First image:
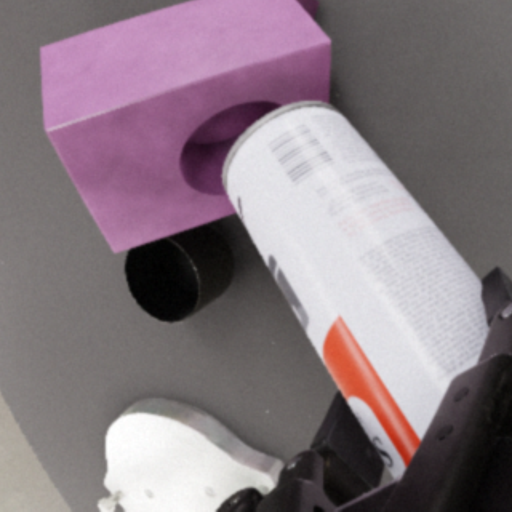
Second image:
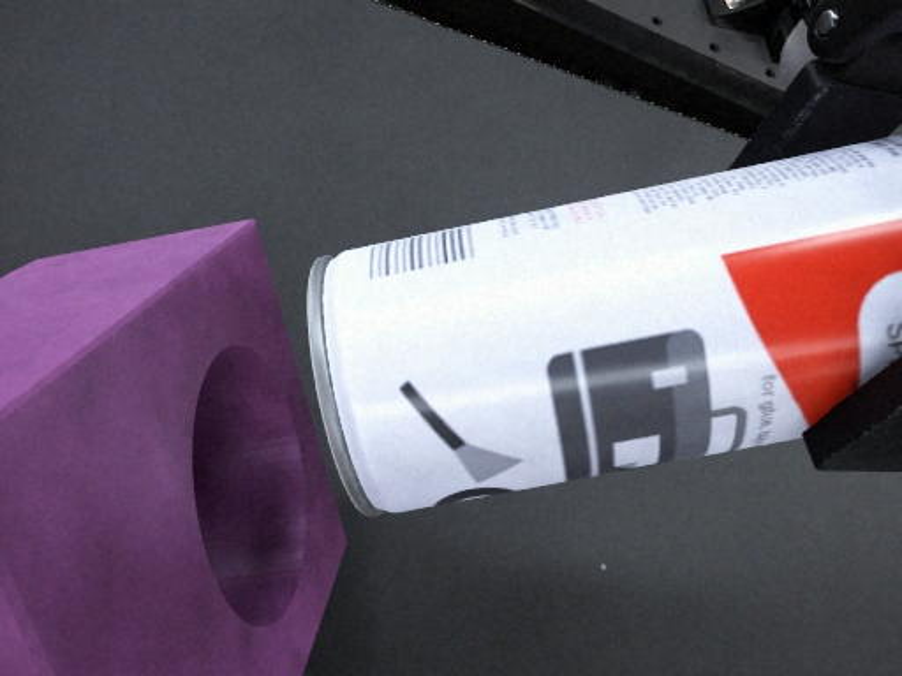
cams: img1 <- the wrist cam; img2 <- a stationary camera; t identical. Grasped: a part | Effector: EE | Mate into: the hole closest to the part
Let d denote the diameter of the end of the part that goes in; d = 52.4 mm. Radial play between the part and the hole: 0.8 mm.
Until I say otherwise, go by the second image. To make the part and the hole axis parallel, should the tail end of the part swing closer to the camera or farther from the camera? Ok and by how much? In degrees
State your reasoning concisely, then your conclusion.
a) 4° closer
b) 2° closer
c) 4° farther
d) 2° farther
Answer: If it were straight, the part would be seen about 74° from end-on
It's seen about 78° from end-on
Its tail end leans 78 - 74 = 4° farther from the camera, so its leading end points closer to the camera
So: a
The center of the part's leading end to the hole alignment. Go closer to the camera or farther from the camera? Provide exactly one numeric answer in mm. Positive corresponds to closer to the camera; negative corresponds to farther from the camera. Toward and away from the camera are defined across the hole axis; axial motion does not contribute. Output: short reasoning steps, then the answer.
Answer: The second image: leading end at (346, 386), hole at (257, 481)
The first image: leading end at (285, 155), hole at (242, 152)
Let g be the gap along the axis, d the offset away from the second image's camera, and s the offset downward in the second image
s ≈ -16.0 mm
In the second image it looks 19.1 mm out along the axis: 0.93 g + 0.38 d + 0.02 s = 19.1
In the first image it looks 13.9 mm across the axis (right is positive): 0.81 d - 0.59 s = 13.9
Solving: g = 18.6 mm, d = 5.5 mm
So: 5.5
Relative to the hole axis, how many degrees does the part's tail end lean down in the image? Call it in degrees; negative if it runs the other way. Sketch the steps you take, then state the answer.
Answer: Leading end at (346, 386)
50 mm back along its center line: (595, 337)
If it were straight, that would be at (598, 346)
The difference has a component of 10.7 px up in the image
At about 5.18 px/mm, that's 10.7 / 5.18 = 2.1 mm
Its tail end leans asin(2.1 / 50) = 2° that way, so its leading end points down in the image
So: -2
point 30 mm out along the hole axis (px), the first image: (269, 206)
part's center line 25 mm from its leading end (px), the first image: (318, 202)
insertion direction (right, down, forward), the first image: [-0.35, -0.66, 0.66]
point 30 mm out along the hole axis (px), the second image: (407, 460)
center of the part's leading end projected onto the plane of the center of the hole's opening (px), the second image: (258, 399)
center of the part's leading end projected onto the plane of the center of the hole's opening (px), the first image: (267, 123)
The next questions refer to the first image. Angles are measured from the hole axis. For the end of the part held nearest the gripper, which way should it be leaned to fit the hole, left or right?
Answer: left
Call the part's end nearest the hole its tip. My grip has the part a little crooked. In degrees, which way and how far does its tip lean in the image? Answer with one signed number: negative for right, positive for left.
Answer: 5°
